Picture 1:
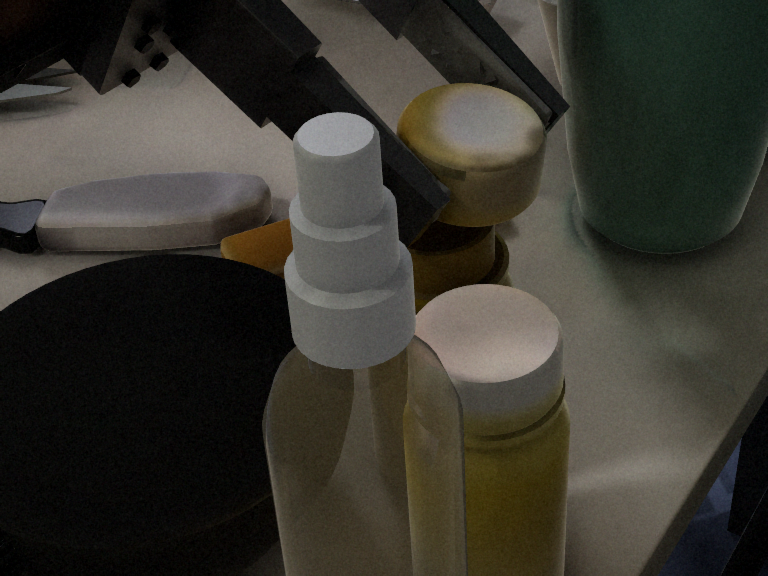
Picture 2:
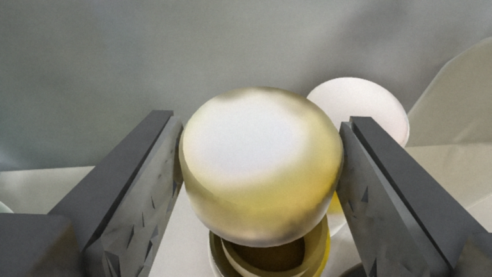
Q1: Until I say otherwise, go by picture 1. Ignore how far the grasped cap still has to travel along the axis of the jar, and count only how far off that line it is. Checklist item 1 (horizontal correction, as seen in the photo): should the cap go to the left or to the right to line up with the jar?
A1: Left
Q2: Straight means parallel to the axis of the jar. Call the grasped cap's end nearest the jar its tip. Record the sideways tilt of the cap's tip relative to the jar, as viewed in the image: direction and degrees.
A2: Left, 7°
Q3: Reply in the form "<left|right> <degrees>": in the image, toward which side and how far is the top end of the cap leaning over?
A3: right 7
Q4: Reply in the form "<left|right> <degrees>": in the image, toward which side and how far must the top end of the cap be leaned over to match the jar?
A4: left 7
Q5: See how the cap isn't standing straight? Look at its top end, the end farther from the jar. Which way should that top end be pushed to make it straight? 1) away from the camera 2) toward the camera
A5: 1
